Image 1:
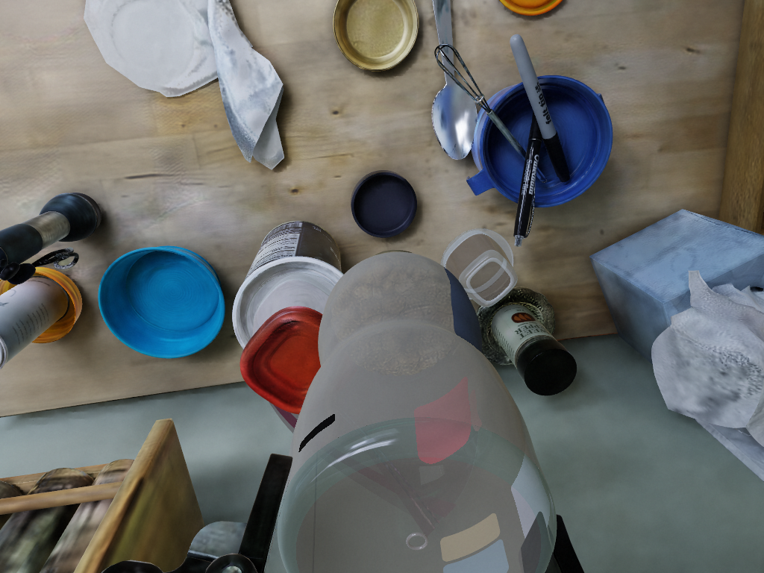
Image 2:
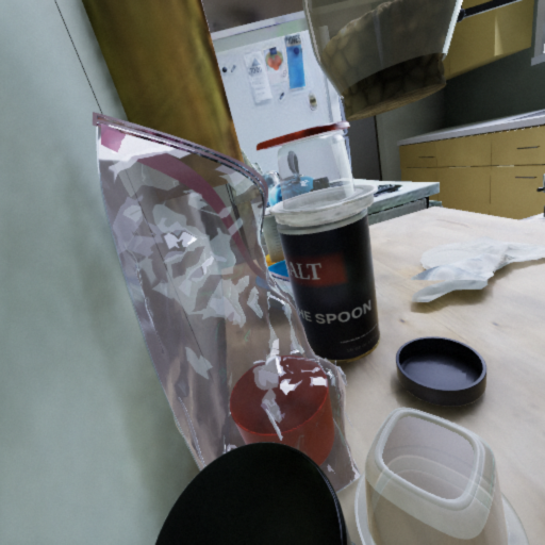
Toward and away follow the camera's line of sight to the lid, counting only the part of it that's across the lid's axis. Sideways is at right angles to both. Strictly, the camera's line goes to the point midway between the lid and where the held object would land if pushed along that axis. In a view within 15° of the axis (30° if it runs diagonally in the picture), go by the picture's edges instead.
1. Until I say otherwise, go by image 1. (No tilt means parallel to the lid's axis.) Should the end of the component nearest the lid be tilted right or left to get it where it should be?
left

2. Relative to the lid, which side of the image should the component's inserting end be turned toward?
Left

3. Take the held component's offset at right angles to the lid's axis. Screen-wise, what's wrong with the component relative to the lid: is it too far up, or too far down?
It's too far down on the screen.

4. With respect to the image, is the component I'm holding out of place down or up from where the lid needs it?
down

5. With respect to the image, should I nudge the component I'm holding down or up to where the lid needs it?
up

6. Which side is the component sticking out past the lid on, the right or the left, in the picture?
left

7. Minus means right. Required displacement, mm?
-12.8 mm
